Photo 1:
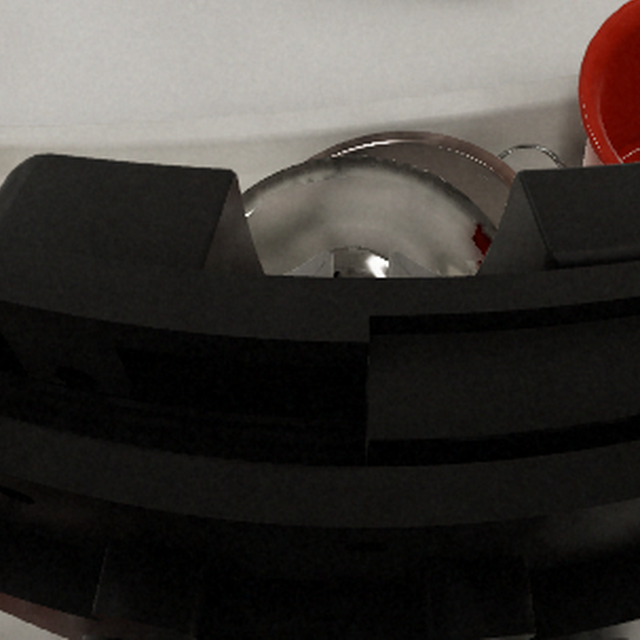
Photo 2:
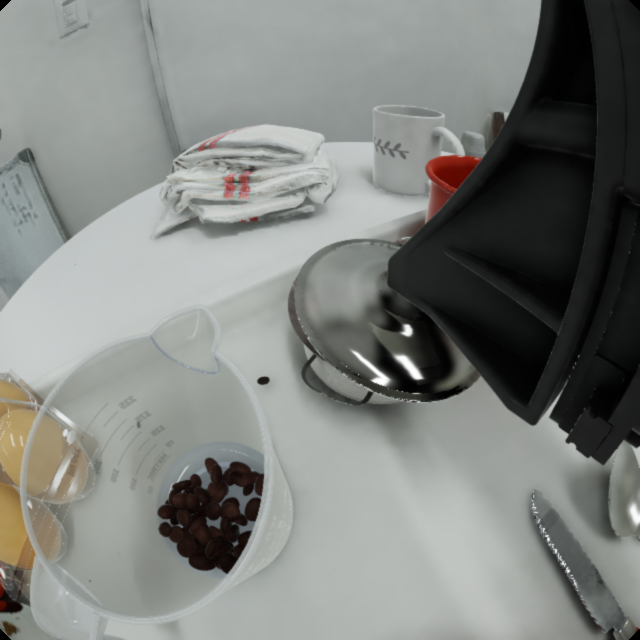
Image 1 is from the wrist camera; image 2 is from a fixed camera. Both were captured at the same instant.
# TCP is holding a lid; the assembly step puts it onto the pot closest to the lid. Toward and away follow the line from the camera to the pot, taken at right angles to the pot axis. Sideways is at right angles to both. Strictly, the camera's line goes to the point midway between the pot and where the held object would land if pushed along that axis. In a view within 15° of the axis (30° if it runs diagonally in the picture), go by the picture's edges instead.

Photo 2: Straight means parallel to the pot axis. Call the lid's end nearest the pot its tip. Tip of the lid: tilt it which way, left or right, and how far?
14° to the right

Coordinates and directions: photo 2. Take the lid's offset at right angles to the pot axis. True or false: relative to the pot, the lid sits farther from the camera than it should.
False

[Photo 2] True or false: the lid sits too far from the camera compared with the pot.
False

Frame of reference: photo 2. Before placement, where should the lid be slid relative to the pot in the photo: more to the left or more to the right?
It should be slid more to the left.

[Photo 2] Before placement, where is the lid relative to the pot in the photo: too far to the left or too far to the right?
It's too far to the right.
